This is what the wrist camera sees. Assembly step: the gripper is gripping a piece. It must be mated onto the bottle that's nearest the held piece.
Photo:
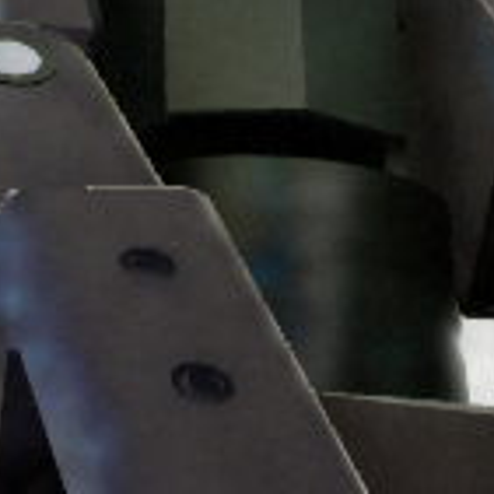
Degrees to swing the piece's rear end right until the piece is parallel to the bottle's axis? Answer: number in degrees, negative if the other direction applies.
0
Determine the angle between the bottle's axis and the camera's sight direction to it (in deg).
72°
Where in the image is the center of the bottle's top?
(245, 162)
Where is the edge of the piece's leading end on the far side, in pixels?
(247, 269)
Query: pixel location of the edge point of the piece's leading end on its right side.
(452, 217)
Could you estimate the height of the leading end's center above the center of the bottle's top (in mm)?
3.4 mm
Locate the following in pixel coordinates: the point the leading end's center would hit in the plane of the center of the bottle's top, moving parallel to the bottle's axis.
(243, 174)
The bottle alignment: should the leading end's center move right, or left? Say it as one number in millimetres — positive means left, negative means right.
-0.2
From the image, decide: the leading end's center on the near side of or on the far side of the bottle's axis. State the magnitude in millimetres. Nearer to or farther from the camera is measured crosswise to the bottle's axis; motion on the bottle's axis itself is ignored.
far side, 3.1 mm
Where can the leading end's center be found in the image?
(245, 217)
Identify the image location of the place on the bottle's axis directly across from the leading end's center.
(246, 205)
